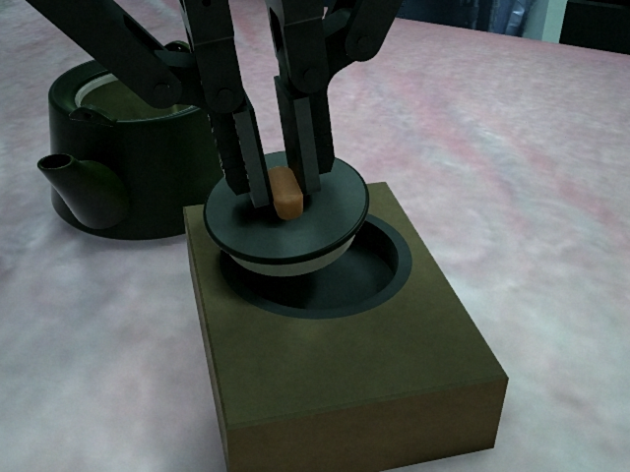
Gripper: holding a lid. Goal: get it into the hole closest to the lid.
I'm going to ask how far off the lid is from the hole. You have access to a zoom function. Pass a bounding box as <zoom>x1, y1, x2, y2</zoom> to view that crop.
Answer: <zoom>50, 60, 420, 430</zoom>
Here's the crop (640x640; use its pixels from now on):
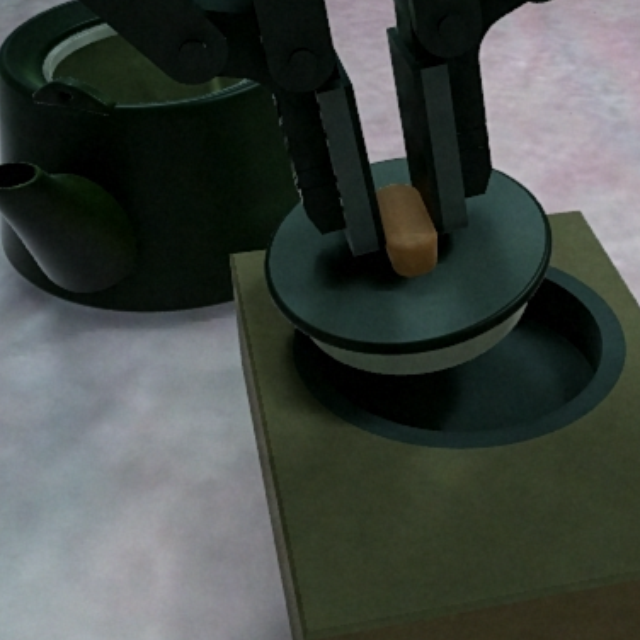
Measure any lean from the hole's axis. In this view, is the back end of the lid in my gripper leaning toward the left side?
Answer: Yes
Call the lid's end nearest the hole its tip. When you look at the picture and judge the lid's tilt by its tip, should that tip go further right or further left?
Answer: The tip should go further left.
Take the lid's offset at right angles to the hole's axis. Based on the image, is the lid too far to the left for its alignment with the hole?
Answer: Yes
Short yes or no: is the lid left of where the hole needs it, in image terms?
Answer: Yes
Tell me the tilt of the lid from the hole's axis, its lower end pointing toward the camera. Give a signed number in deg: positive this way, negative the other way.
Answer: -9
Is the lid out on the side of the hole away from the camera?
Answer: Yes
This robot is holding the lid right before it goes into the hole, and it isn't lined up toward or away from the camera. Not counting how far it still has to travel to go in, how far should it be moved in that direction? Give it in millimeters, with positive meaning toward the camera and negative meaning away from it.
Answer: +7.4 mm
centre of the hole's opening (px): [459, 338]
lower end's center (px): [414, 291]
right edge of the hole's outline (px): [602, 337]
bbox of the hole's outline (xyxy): [317, 260, 602, 431]
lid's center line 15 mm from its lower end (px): [406, 238]
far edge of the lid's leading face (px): [414, 217]
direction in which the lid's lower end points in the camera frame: [0.09, 0.72, 0.69]
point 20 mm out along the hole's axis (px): [460, 258]
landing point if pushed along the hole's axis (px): [415, 318]
